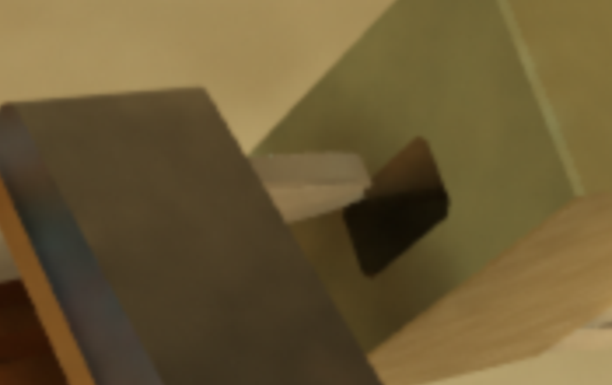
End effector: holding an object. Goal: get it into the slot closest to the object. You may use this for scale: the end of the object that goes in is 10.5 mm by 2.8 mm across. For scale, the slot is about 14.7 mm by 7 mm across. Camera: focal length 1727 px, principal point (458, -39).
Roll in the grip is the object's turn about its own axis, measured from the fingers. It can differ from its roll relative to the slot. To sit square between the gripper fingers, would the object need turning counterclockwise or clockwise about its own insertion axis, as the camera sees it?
Counterclockwise

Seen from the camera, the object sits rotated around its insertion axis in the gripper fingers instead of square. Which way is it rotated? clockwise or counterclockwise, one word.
clockwise

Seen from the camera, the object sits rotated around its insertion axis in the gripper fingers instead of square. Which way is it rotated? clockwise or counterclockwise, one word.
clockwise

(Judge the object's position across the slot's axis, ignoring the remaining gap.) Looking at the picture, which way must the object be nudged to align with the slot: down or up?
Down

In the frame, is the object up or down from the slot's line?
It's up from the line in the frame.

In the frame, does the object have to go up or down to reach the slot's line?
It has to go down in the frame.

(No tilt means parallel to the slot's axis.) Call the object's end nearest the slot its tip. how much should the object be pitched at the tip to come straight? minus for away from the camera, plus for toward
+12°
